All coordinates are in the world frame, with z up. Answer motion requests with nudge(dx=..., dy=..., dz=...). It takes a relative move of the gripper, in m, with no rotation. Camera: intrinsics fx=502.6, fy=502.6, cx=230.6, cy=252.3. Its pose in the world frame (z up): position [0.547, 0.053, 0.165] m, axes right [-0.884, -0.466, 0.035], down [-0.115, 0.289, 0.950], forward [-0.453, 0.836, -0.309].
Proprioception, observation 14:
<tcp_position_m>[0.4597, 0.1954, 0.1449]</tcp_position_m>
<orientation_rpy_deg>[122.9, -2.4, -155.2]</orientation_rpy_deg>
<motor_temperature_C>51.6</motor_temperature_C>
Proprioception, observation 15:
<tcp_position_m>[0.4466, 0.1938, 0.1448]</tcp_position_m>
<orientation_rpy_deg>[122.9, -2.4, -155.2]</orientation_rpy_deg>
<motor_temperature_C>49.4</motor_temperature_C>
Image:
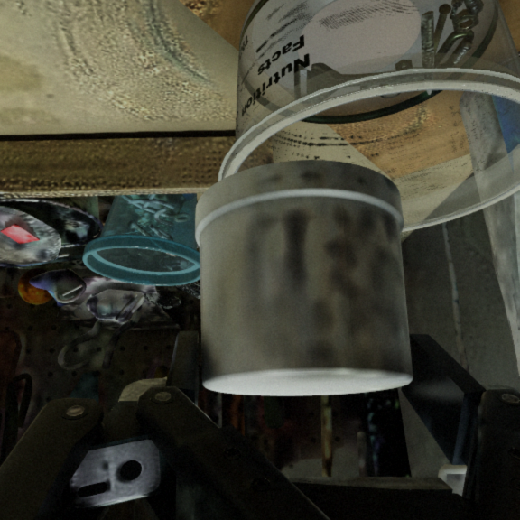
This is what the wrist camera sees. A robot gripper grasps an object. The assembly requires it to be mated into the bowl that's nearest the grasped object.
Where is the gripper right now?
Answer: [0.4466, 0.1938, 0.1448]

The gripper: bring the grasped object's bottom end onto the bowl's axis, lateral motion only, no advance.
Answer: nudge(dx=-0.0268, dy=-0.0139, dz=0.0000)

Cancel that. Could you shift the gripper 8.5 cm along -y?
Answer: nudge(dx=0.0000, dy=-0.0850, dz=0.0000)

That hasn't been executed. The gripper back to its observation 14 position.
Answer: nudge(dx=0.0131, dy=0.0016, dz=0.0001)
